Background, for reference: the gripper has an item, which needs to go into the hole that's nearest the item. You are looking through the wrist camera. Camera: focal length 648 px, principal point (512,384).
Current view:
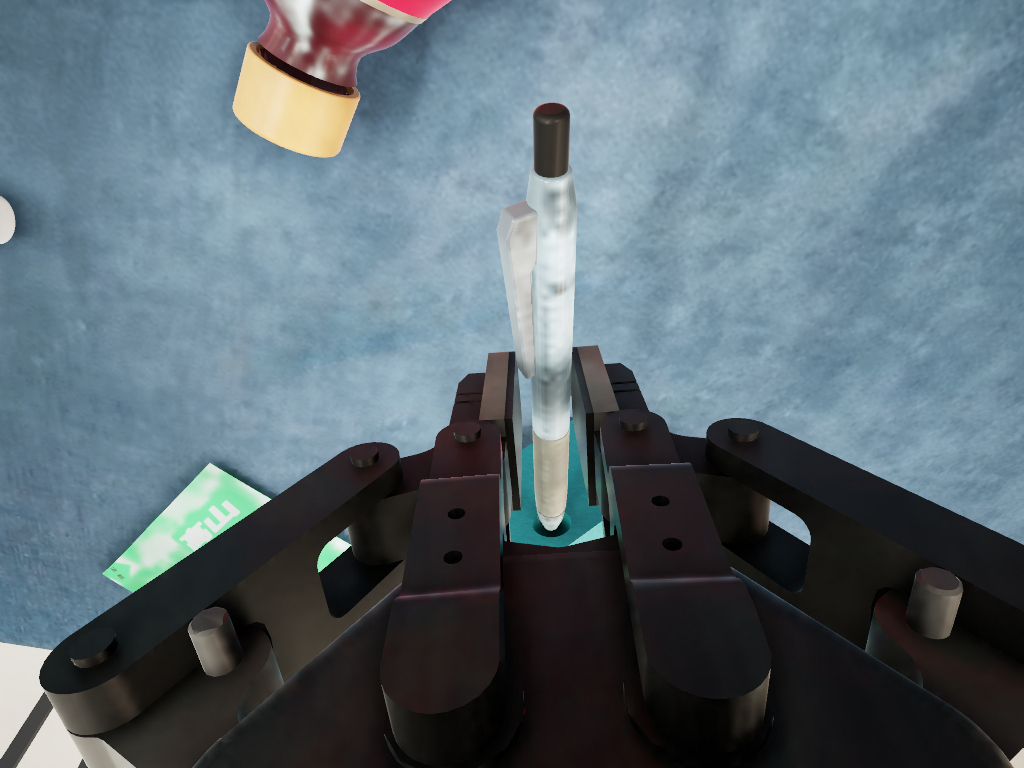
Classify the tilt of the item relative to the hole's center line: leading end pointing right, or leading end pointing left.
Left

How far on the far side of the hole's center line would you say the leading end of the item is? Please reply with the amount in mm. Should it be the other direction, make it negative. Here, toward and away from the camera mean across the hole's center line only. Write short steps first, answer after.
Leading end at (550,524), hole at (551,522)
Gap along the axis ≈ 1.8 mm
Pushed straight in, it lands at (551,528)
Its miss has a component of 6.0 px to the near side
Scale that way ≈ 2.14 px/mm
Offset = 6.0 / 2.14 = 2.8 mm
Final answer: -2.8

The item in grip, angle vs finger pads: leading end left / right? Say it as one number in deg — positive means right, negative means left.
-2

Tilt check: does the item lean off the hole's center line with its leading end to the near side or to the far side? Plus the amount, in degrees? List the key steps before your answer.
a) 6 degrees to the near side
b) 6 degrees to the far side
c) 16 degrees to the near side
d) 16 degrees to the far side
If it were straight, the item would be seen about 45° from end-on
It's seen about 29° from end-on
Its back end leans 45 - 29 = 16° to the near side, so its leading end points to the far side
Final answer: d

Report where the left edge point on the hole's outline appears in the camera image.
(531,523)

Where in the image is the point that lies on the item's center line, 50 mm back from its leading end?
(551,436)

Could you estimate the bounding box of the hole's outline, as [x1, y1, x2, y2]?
[531, 508, 571, 537]

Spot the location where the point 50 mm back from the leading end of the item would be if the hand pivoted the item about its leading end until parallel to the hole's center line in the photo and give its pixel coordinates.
(542,402)

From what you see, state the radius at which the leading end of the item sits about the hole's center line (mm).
2.8 mm
